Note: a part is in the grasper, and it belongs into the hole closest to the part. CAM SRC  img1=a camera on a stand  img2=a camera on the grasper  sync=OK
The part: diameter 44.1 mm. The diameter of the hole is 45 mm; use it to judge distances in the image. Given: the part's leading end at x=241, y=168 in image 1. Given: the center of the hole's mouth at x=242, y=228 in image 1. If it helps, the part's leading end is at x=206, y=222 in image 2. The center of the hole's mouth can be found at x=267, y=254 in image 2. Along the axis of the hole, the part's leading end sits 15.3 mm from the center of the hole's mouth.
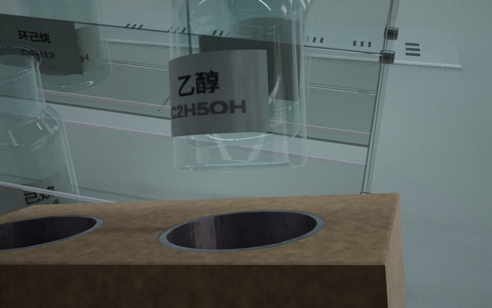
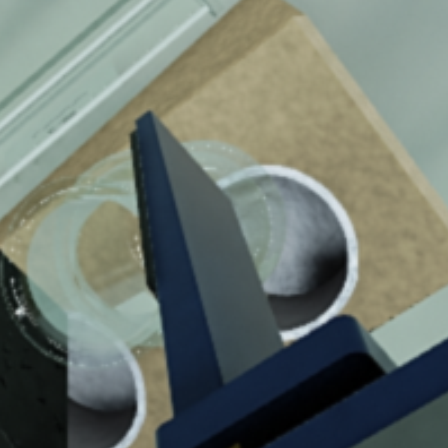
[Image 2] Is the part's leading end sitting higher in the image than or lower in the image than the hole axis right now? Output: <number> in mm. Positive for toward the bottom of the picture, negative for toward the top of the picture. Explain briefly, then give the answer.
Leading end at x=206, y=222, hole at x=267, y=254
Gap along the axis ≈ 15.3 mm
Pushed straight in, it lands at x=216, y=211
Its miss has a component of 39.8 px toward the top of the picture
Scale that way ≈ 3.48 px/mm
Offset = 39.8 / 3.48 = 11.4 mm
Final answer: -11.4

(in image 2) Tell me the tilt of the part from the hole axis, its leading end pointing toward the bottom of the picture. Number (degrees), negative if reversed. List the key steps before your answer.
Leading end at x=206, y=222
50 mm back along its center line: x=150, y=245
If it were straight, that would be at x=164, y=270
The difference has a component of 23.4 px toward the top of the picture
At about 4.43 px/mm, that's 23.4 / 4.43 = 5.3 mm
Its back end leans asin(5.3 / 50) = 6° that way, so its leading end points toward the bottom of the picture
Final answer: 6

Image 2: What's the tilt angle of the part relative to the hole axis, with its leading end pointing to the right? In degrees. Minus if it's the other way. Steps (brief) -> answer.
Leading end at x=206, y=222
50 mm back along its center line: x=150, y=245
If it were straight, that would be at x=164, y=270
The difference has a component of 14.1 px to the left
At about 4.43 px/mm, that's 14.1 / 4.43 = 3.2 mm
Its back end leans asin(3.2 / 50) = 4° that way, so its leading end points to the right
Final answer: 4
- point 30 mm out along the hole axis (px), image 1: x=233, y=128
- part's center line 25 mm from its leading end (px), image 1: x=238, y=92
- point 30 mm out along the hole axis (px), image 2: x=251, y=283
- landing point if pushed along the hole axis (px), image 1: x=245, y=214

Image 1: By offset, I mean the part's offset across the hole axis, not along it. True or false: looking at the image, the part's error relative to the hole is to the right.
True

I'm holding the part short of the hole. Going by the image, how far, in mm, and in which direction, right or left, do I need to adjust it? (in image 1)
1.4 mm, left
